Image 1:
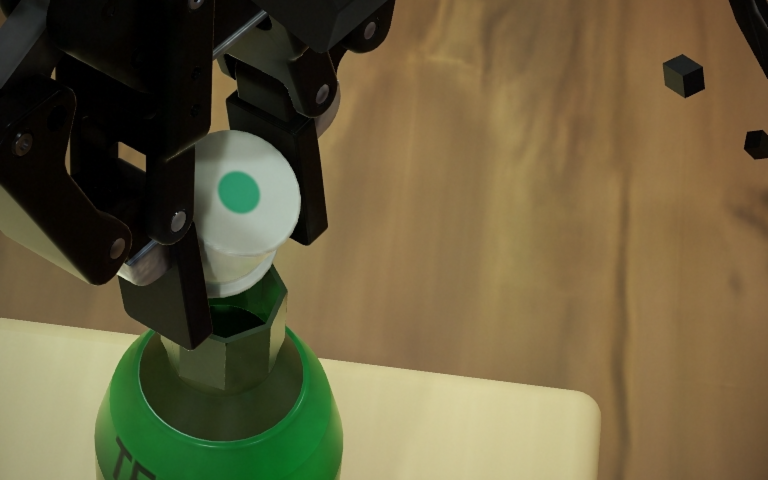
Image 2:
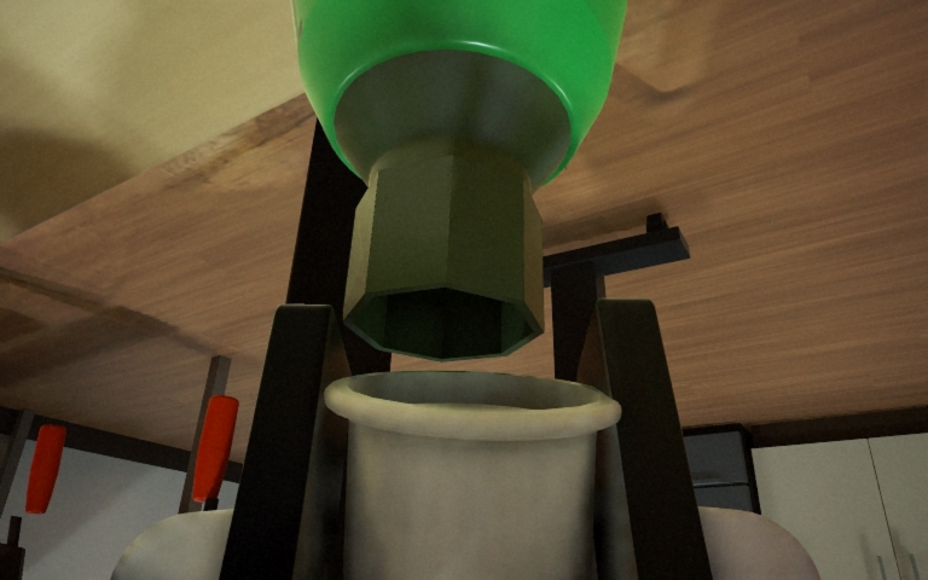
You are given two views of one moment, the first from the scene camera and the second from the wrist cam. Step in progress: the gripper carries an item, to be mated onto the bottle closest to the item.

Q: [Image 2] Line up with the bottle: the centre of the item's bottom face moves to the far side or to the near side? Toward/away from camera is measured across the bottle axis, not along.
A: Far side

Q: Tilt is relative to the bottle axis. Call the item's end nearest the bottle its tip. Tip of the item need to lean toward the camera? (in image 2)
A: No

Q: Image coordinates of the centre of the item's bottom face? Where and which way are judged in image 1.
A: [204, 224]

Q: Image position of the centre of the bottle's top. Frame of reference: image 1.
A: [224, 290]

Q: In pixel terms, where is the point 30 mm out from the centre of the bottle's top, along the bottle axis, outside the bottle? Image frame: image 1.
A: [226, 213]

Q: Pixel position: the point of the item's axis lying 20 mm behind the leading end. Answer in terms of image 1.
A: [233, 197]

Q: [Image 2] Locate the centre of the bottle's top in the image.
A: [443, 327]

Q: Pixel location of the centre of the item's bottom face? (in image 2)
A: [473, 387]

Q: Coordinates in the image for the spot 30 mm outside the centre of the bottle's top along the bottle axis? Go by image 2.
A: [432, 548]

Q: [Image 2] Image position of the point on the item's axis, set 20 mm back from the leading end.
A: [466, 550]

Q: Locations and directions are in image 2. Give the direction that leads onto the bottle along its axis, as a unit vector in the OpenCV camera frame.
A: [0.03, -0.90, 0.44]

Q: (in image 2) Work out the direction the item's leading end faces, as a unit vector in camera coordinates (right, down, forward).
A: [0.04, -1.00, 0.01]

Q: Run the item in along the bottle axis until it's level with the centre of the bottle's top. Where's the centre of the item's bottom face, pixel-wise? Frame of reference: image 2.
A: [476, 298]

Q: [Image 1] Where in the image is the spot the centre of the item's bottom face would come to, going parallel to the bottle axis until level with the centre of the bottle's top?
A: [203, 255]

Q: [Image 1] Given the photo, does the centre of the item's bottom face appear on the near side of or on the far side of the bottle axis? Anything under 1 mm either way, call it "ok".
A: Far side

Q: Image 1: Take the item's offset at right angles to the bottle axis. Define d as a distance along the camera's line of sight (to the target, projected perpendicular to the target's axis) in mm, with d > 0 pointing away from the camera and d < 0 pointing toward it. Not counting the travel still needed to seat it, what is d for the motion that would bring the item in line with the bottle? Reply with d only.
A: -10.1
